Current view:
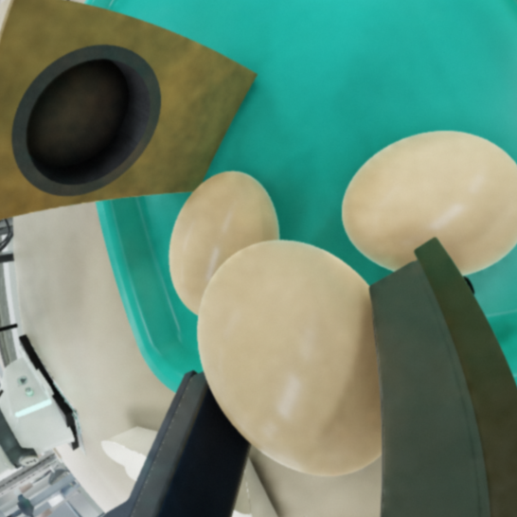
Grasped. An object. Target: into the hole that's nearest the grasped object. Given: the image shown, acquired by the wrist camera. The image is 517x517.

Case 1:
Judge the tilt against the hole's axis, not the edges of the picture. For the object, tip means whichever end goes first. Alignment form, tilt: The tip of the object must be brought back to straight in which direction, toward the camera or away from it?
The tip must be brought back 14° away from the camera.

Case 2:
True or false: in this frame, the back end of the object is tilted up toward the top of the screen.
False

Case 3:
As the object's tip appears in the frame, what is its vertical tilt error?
Tip tilted up

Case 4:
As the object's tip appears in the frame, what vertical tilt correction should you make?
Tip tilted down

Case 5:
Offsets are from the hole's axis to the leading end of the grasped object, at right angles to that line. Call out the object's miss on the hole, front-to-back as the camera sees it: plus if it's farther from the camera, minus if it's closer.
+9 mm

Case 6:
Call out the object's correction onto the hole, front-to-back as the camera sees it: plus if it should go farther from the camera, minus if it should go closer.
-9 mm

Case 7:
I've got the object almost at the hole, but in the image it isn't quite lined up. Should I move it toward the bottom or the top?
top
